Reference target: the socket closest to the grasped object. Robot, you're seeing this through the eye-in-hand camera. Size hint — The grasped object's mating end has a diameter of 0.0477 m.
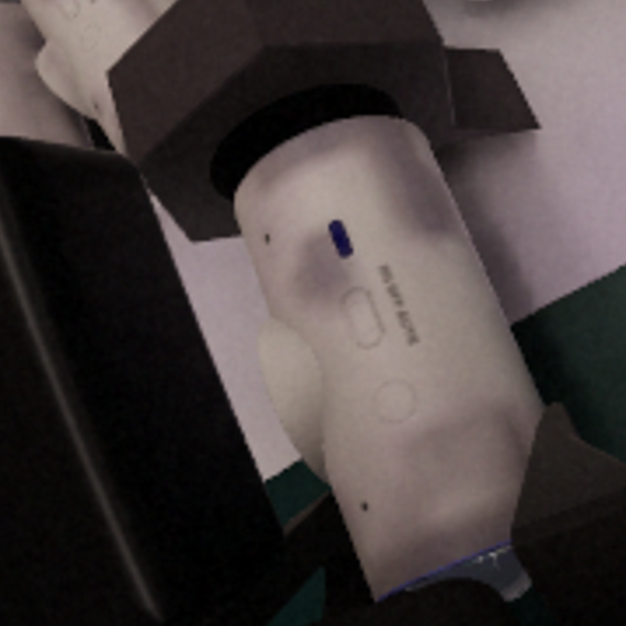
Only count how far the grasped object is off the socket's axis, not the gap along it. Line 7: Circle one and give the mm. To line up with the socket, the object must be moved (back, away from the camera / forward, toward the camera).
Back, away from the camera, 2.7 mm
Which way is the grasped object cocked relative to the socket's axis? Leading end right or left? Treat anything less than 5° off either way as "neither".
neither
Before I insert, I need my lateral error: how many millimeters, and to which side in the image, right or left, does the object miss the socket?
2.9 mm, right
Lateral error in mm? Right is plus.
2.9 mm
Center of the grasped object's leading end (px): [330, 175]
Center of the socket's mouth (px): [306, 149]
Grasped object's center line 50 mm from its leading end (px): [405, 365]
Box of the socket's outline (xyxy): [209, 83, 400, 206]
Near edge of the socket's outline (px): [284, 96]
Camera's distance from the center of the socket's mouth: 24.3 cm
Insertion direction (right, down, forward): [-0.37, -0.87, 0.32]
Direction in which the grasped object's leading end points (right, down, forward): [-0.36, -0.88, 0.30]
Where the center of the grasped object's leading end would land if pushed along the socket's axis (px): [315, 139]
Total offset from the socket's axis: 4.0 mm
